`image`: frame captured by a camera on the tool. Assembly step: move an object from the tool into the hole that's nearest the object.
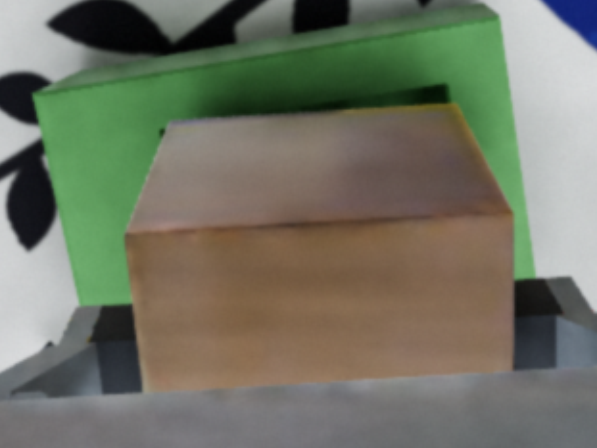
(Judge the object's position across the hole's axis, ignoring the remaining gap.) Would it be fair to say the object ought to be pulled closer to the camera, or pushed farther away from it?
pushed

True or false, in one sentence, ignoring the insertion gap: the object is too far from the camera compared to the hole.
False, it is not too far from the camera.
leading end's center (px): (320, 243)
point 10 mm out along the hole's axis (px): (322, 261)

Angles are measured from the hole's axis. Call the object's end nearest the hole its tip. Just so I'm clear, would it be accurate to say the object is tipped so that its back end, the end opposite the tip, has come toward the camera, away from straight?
No

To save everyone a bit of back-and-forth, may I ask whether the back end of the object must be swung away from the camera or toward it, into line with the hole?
Toward

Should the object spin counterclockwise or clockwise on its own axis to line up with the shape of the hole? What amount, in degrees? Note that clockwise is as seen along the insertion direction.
7° counterclockwise

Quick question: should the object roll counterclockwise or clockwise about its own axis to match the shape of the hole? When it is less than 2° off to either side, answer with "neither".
counterclockwise
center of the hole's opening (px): (325, 246)
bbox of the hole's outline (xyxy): [158, 82, 490, 397]
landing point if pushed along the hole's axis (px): (322, 234)
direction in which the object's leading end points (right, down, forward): [0.01, -0.31, 0.95]
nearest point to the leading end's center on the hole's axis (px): (323, 256)

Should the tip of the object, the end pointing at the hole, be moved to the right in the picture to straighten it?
Yes
